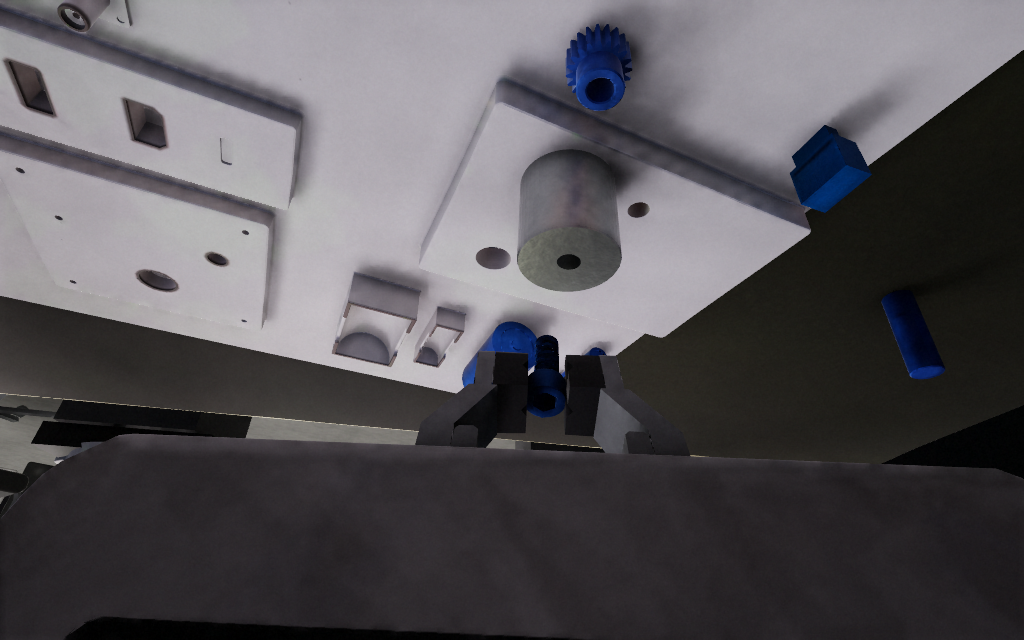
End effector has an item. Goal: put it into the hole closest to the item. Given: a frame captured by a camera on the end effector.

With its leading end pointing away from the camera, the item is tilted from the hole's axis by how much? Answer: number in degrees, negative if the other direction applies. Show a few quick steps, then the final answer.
If it were straight, the item would be seen about 60° from end-on
It's seen about 37° from end-on
Its back end leans 60 - 37 = 23° towards the camera, so its leading end points away from the camera
Answer: 23
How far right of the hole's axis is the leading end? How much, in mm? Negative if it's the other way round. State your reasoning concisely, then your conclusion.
Leading end at [546, 343], hole at [568, 262]
Gap along the axis ≈ 36.1 mm
Pushed straight in, it lands at [547, 258]
Its miss has a component of 21.7 px left
Scale that way ≈ 2.72 px/mm
Offset = 21.7 / 2.72 = 8.0 mm
Answer: -8.0
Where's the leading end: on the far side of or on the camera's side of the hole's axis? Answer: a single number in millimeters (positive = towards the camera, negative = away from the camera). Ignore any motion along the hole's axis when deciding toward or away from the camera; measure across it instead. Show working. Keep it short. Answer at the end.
Leading end at [546, 343], hole at [568, 262]
Gap along the axis ≈ 36.1 mm
Pushed straight in, it lands at [547, 258]
Its miss has a component of 4.4 px towards the camera
Scale that way ≈ 1.71 px/mm
Offset = 4.4 / 1.71 = 2.6 mm
Answer: 2.6
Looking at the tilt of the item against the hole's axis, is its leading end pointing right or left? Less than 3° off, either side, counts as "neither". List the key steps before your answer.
Leading end at [546, 343]
20 mm back along its center line: [545, 383]
If it were straight, that would be at [546, 399]
The difference has a component of 0.0 px left
At about 3.28 px/mm, that's 0.0 / 3.28 = 0.0 mm
Its back end leans asin(0.0 / 20) = 0° that way
Answer: neither
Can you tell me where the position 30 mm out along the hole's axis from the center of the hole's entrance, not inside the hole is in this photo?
[570, 331]
